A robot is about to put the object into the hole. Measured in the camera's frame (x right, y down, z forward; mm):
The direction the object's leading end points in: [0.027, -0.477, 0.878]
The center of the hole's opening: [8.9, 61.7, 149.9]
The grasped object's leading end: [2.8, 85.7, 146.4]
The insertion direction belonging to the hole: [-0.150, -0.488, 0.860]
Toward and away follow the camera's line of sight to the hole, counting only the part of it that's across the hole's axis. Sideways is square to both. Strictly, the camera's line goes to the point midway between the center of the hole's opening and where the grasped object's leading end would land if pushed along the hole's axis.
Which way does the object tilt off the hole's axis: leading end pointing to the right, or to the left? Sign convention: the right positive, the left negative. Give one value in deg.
+10
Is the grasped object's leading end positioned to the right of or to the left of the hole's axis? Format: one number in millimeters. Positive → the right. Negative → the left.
-10.8
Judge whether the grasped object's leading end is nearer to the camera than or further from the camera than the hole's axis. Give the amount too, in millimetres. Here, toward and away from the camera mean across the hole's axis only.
further, 17.7 mm
